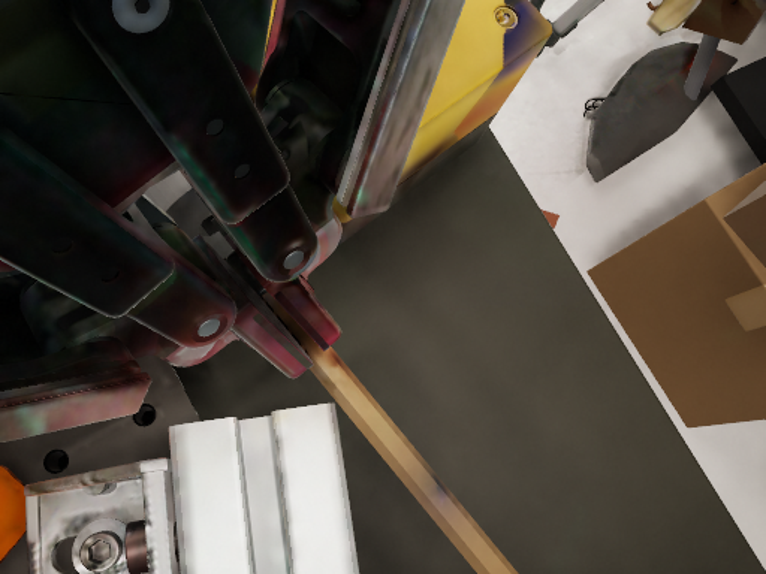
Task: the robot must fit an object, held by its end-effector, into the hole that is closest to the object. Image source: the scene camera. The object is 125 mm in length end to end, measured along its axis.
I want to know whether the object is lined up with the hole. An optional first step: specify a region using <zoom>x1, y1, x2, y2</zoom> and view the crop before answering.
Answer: <zoom>130, 160, 290, 320</zoom>
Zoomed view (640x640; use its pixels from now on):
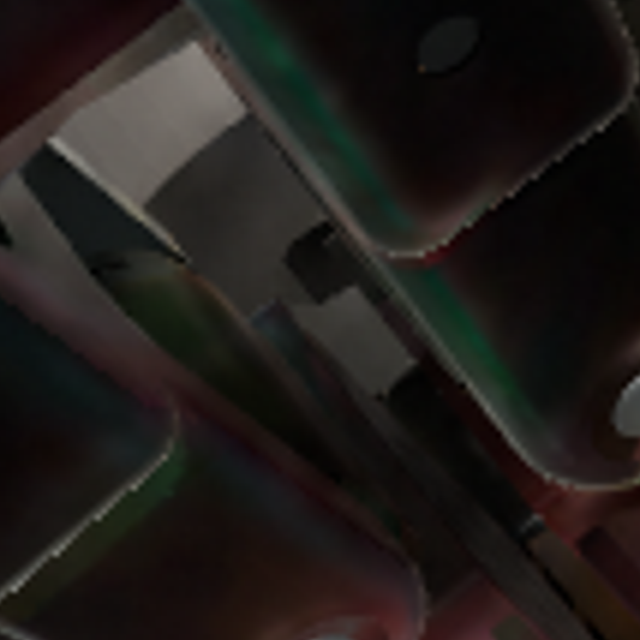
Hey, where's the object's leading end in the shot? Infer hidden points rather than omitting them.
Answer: (418, 374)
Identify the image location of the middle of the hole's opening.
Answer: (333, 257)
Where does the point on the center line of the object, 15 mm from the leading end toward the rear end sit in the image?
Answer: (572, 562)
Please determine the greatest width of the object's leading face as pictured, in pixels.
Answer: 112
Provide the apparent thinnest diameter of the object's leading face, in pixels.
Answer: 28
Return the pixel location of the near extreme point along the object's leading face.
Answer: (409, 362)
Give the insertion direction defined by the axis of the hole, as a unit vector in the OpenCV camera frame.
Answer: [-0.61, -0.71, 0.34]
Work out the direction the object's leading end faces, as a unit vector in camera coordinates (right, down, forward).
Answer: [-0.64, -0.76, 0.07]
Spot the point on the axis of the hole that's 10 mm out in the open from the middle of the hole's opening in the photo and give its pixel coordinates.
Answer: (424, 376)
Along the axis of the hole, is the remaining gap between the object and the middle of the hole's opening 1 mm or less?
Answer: no
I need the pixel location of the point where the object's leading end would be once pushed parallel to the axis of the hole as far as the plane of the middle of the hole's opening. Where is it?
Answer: (377, 320)
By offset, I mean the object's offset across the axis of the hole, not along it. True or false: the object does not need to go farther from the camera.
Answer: True
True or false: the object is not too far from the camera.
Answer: False
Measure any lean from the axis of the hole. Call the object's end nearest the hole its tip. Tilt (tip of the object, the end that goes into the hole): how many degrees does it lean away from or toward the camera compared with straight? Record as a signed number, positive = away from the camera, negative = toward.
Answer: -16°
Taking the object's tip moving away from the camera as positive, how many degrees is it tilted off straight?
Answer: -16°
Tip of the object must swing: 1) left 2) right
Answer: 2
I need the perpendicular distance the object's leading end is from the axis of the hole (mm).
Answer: 8.6
